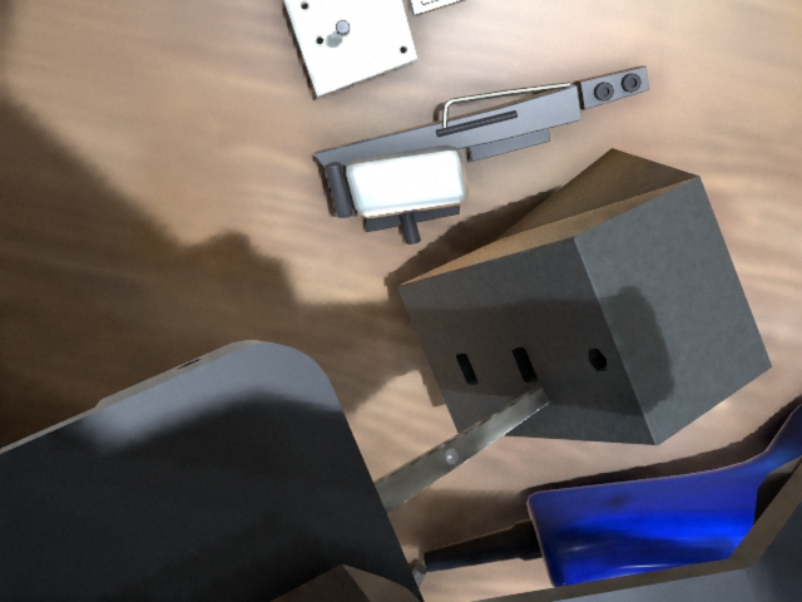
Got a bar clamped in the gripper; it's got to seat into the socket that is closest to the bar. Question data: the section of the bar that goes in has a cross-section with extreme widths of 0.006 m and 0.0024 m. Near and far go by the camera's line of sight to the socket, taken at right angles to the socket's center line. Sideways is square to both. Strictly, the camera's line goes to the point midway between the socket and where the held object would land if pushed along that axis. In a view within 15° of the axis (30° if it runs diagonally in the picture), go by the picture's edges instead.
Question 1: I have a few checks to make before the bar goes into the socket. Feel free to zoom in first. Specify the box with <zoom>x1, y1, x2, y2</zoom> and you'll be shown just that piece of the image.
<zoom>450, 310, 600, 460</zoom>
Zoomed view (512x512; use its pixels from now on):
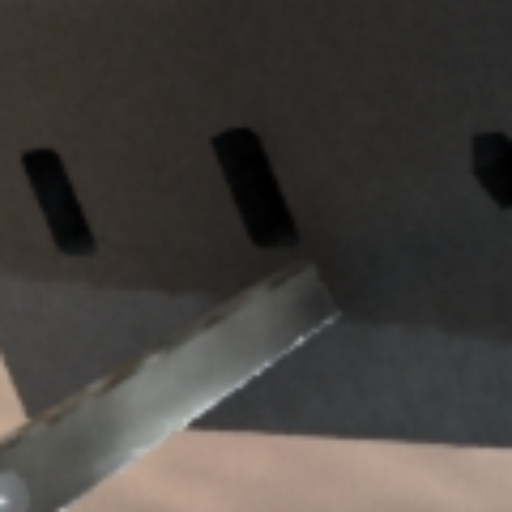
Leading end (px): [322, 285]
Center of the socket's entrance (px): [254, 188]
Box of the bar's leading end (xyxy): [300, 255, 344, 314]
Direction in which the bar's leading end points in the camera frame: [0.79, -0.39, 0.47]
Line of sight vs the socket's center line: 57°
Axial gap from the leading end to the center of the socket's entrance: 1.0 mm
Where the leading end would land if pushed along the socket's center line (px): [332, 279]
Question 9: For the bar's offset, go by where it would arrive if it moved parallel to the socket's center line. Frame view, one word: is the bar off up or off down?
down
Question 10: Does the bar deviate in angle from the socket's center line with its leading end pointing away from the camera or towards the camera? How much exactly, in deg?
Away, 1°
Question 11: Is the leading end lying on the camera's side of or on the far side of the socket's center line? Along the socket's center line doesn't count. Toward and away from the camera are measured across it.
Camera's side
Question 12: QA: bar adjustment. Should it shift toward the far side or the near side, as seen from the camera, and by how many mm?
Far side, 2.9 mm
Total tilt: 1°
